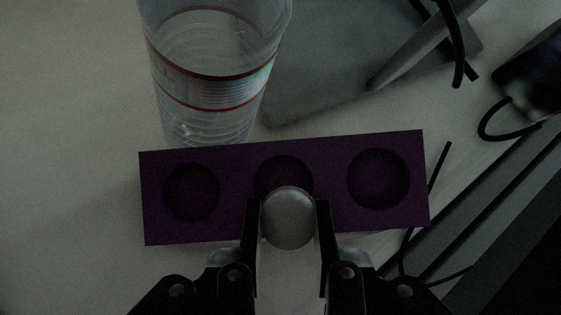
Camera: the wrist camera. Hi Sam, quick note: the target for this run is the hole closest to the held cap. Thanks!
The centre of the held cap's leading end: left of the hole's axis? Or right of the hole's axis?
Right

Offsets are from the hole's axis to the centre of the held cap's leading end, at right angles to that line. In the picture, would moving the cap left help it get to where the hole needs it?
Yes

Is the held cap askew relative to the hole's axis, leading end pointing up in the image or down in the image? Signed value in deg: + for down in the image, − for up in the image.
-6

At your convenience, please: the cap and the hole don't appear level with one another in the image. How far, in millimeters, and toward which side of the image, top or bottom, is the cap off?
Toward the bottom, 12.3 mm

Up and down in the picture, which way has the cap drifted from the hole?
Down
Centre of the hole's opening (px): (282, 186)
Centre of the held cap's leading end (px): (288, 213)
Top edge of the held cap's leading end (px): (288, 185)
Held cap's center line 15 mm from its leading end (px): (288, 222)
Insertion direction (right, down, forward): [0.04, 0.02, 1.00]
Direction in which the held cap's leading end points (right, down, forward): [0.04, -0.10, 0.99]

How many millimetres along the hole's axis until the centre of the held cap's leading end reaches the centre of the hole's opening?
Can't tell exactly when looking along the axis: probably 11 to 32 mm. A side view would settle it.
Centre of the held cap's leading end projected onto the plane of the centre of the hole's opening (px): (289, 209)
